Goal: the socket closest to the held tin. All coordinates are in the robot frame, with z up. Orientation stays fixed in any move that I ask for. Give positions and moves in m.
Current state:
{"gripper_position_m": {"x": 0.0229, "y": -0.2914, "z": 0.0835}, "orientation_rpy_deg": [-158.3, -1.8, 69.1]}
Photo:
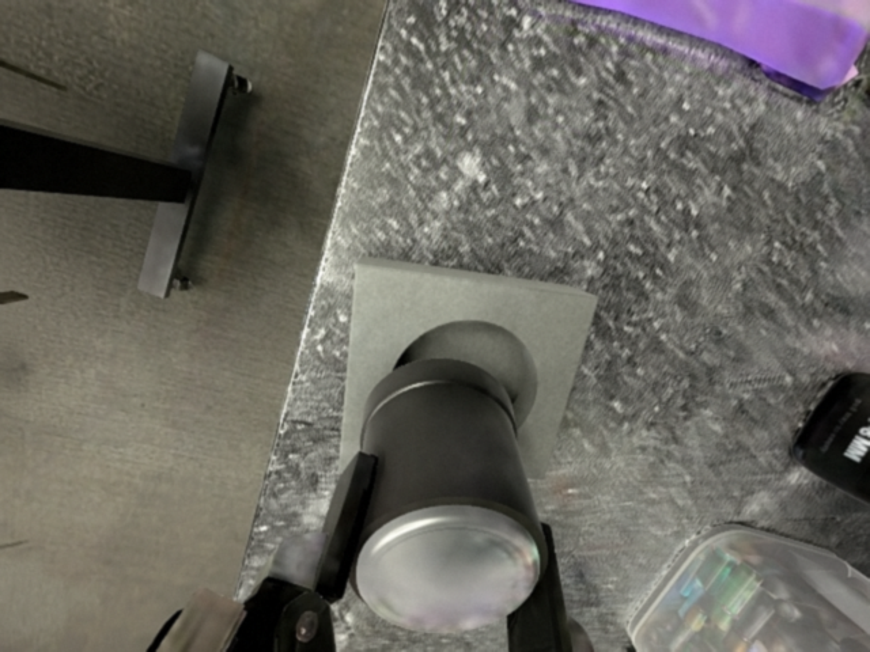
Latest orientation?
[-158.3, -1.8, 69.1]
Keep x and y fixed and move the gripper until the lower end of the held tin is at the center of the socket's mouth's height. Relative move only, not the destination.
{"x": 0.0000, "y": 0.0000, "z": -0.0100}
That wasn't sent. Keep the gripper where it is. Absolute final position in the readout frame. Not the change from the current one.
{"x": 0.0229, "y": -0.2914, "z": 0.0835}
